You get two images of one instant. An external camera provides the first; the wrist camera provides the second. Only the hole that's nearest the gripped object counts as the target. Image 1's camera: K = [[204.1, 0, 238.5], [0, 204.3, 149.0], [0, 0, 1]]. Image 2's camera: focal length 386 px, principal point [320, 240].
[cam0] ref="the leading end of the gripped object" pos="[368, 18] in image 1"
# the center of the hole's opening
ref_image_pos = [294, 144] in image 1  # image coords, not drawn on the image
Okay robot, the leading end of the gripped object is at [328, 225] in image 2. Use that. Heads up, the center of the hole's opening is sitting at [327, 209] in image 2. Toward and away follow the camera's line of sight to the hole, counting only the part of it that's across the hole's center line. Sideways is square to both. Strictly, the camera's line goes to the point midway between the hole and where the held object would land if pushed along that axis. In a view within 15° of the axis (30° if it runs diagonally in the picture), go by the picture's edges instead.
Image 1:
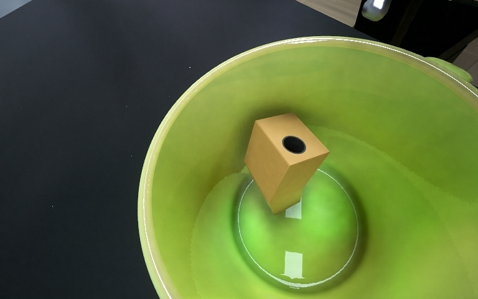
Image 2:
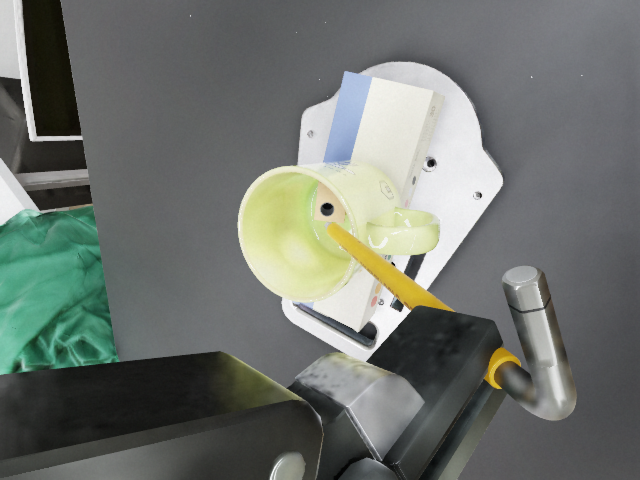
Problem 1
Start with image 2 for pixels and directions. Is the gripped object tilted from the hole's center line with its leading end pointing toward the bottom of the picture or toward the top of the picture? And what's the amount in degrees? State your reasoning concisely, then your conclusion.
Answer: Leading end at [328, 225]
50 mm back along its center line: [358, 250]
If it were straight, that would be at [326, 250]
The difference has a component of 0.4 px toward the bottom of the picture
At about 2.29 px/mm, that's 0.4 / 2.29 = 0.2 mm
Its back end leans asin(0.2 / 50) = 0° that way
Final answer: 0 deg

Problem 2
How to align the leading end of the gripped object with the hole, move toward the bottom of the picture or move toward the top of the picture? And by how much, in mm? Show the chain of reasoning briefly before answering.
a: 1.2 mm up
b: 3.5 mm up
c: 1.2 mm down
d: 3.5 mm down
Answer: Leading end at [328, 225], hole at [327, 209]
Gap along the axis ≈ 43.7 mm
Pushed straight in, it lands at [328, 211]
Its miss has a component of 1.8 px toward the bottom of the picture
Scale that way ≈ 1.51 px/mm
Offset = 1.8 / 1.51 = 1.2 mm
Final answer: a

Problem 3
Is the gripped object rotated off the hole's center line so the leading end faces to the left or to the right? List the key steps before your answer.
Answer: Leading end at [328, 225]
50 mm back along its center line: [358, 250]
If it were straight, that would be at [326, 250]
The difference has a component of 31.7 px to the right
At about 2.38 px/mm, that's 31.7 / 2.38 = 13.3 mm
Its back end leans asin(13.3 / 50) = 15° that way, so its leading end points to the left
Final answer: Left
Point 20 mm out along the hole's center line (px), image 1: [316, 102]
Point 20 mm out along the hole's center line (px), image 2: [326, 215]
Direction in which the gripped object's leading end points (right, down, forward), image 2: [-0.23, -0.24, 0.94]
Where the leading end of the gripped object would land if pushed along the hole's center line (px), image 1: [298, 145]

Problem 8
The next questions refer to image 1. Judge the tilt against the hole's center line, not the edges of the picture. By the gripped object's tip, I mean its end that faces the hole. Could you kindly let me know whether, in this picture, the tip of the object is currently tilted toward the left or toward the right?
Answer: The tip is tilted toward the left.
